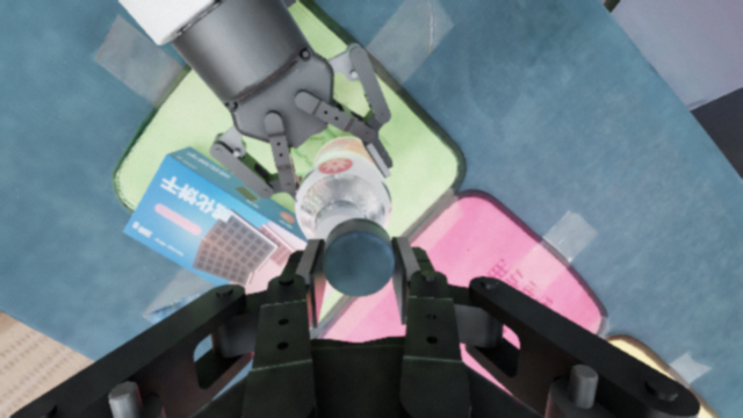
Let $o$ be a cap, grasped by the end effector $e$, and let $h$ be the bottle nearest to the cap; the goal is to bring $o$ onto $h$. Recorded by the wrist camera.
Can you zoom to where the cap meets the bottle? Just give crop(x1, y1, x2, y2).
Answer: crop(270, 160, 430, 320)
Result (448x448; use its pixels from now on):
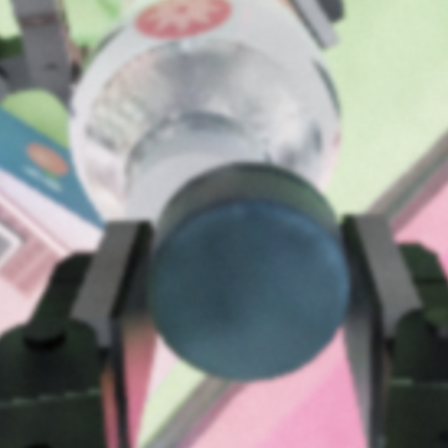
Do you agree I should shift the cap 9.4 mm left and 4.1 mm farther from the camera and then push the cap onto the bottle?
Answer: Yes. It's already straight, so go ahead.
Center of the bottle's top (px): (196, 221)
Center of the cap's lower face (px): (248, 250)
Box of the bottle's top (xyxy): [125, 153, 267, 285]
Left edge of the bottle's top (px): (123, 218)
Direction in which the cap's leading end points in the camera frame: [-0.04, -0.29, 0.95]
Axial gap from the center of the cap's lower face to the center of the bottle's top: 21.8 mm
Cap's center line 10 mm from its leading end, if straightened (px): (248, 275)
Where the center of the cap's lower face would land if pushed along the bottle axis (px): (247, 203)
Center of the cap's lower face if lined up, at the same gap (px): (190, 270)
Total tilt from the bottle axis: 0°
